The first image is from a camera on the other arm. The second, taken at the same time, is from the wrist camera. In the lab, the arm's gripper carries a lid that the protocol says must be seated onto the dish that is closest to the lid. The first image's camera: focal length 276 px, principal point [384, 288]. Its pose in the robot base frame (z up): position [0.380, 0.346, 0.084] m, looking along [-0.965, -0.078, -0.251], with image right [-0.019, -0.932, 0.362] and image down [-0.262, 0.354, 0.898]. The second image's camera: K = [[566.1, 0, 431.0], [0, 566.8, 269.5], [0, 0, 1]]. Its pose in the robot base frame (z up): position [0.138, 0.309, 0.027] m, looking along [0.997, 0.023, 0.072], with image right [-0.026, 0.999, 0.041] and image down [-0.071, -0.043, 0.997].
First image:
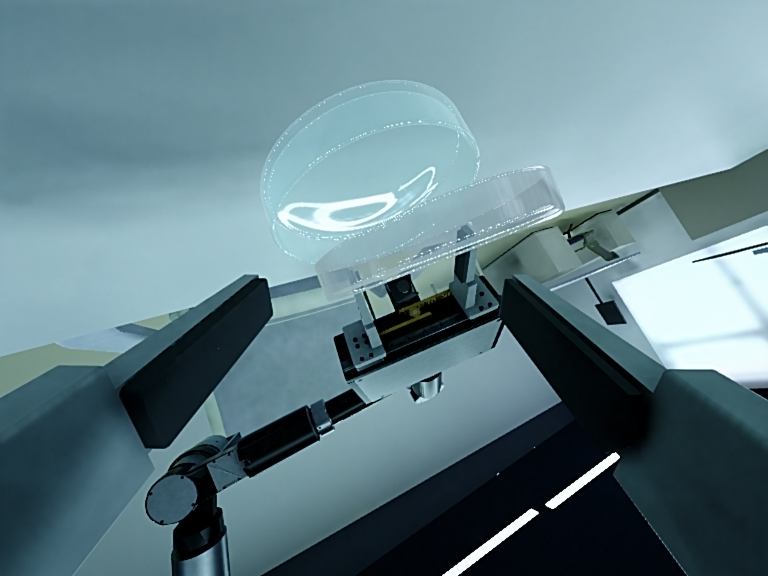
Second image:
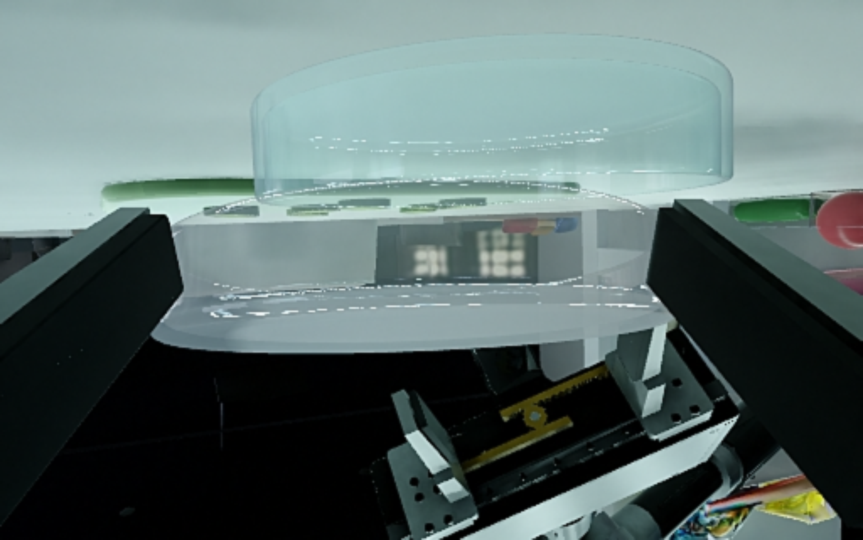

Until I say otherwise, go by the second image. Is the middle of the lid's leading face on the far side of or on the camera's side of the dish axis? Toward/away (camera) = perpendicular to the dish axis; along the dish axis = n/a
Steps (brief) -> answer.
The second image: leading end at [415, 261], dish at [484, 196]
The first image: leading end at [423, 228], dish at [380, 214]
Let g be the gap along the axis, d the offset away from the second image's camera, and s the offset to the right in the second image
s ≈ -16.0 mm
In the second image it looks 13.8 mm out along the axis: 1.0 g + 0.05 d = 13.8
In the first image it looks 13.9 mm out along the axis: 0.88 g - 0.47 d - 0.06 s = 13.9
Solving: g = 13.9 mm, d = -1.5 mm
Answer: camera's side

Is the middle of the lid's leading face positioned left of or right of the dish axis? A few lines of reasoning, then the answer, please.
Leading end at [415, 261], dish at [484, 196]
Gap along the axis ≈ 13.9 mm
Pushed straight on, it lands at [412, 198]
Its miss has a component of 72.2 px left
Scale that way ≈ 4.5 px/mm
Offset = 72.2 / 4.5 = 16.0 mm
Answer: left

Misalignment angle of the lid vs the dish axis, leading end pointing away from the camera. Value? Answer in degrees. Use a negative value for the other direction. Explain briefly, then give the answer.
If it were straight, the lid would be seen about 93° from end-on
It's seen about 78° from end-on
Its tail end leans 93 - 78 = 15° towards the camera, so its leading end points away from the camera
Answer: 15
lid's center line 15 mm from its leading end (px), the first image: [435, 258]
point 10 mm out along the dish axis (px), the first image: [388, 232]
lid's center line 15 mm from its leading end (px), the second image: [417, 328]
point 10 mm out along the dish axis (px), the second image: [486, 240]
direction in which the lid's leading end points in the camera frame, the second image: [-0.04, -0.98, 0.19]
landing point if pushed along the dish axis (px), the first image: [412, 203]
